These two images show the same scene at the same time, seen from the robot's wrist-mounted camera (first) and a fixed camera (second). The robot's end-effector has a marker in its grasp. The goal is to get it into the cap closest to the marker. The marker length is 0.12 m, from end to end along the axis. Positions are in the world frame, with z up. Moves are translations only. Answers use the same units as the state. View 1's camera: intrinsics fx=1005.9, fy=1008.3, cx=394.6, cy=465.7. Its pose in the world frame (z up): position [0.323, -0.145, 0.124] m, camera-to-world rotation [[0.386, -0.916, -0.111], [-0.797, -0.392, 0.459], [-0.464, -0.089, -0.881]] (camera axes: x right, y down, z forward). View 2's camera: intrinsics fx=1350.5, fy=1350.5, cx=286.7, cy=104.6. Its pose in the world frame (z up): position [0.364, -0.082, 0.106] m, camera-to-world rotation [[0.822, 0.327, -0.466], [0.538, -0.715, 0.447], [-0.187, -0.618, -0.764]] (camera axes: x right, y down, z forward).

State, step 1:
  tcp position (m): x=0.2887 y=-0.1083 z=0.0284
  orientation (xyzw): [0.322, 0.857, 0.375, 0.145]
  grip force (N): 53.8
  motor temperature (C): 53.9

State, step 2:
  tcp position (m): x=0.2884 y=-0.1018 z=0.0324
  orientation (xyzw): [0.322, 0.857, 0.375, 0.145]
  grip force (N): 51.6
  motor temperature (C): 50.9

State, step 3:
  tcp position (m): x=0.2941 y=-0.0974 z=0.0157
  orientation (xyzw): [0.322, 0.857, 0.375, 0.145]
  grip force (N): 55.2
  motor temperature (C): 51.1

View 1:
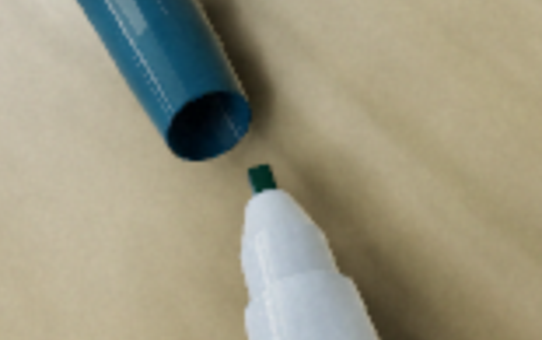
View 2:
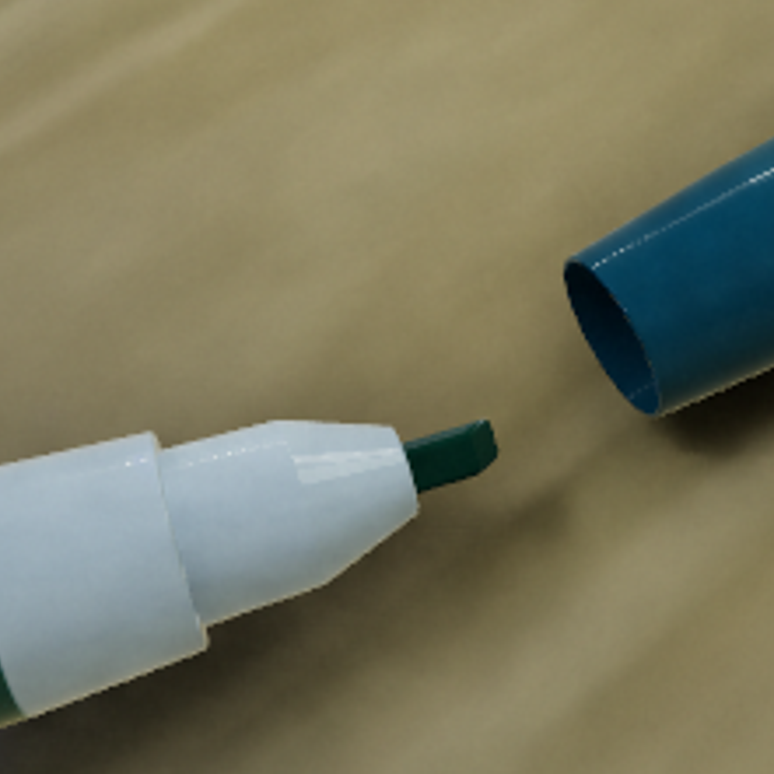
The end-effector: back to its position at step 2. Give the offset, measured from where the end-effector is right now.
x=-0.0057 y=-0.0044 z=0.0167
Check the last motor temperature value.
51.1 C
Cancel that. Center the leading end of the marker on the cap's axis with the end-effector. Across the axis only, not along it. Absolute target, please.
x=0.2912 y=-0.0956 z=0.0149
